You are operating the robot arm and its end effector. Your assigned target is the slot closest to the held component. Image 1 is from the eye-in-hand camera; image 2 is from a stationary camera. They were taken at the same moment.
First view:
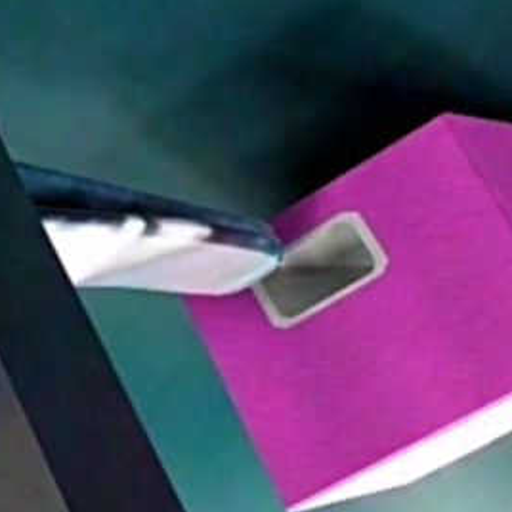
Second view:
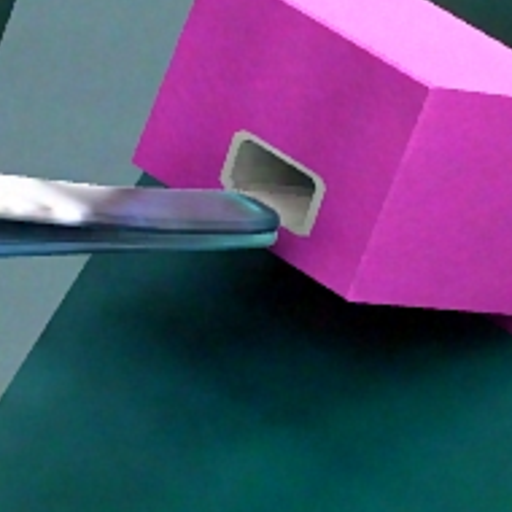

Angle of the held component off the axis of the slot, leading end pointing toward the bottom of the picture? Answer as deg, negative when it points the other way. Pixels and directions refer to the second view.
-3

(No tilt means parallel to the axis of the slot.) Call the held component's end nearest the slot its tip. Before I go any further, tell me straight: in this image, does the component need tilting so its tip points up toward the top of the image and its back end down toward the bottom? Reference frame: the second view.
No

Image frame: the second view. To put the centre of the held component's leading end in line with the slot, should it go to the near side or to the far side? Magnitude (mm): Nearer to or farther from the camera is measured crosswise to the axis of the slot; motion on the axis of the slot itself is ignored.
2 mm to the far side

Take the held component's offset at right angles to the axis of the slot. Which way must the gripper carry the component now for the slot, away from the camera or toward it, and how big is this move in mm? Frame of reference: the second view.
Away from the camera, 2 mm.

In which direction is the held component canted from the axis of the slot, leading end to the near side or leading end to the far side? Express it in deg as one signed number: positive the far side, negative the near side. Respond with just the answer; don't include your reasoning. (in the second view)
-2

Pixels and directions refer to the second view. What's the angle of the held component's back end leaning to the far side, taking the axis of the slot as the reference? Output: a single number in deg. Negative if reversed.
2

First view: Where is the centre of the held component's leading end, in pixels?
(254, 263)

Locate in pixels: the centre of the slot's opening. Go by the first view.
(315, 270)

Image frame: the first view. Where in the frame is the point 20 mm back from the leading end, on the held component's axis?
(146, 248)

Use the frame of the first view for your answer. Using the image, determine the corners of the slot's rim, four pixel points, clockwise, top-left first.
(255, 271), (349, 215), (379, 268), (282, 324)

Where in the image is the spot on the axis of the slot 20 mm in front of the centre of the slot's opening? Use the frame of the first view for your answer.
(215, 271)

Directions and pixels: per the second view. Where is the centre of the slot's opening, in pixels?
(272, 183)

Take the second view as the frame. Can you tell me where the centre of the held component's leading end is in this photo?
(261, 218)

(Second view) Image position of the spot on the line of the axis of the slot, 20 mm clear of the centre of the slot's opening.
(139, 169)

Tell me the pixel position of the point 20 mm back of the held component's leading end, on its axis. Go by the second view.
(120, 215)

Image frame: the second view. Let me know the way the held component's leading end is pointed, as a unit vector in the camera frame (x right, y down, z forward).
[0.69, 0.02, 0.72]

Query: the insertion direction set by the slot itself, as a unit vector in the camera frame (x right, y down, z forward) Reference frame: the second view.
[0.66, 0.07, 0.75]

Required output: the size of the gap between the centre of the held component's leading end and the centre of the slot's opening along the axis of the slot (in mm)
4

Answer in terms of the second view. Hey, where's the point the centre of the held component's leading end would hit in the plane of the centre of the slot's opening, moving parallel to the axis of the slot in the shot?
(286, 220)

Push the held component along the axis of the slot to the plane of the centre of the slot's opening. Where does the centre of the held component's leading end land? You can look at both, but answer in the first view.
(273, 263)

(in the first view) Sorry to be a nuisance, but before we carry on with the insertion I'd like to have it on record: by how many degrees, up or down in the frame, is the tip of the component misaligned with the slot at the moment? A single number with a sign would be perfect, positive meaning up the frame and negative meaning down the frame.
-4°

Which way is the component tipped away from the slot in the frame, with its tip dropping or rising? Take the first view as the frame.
dropping
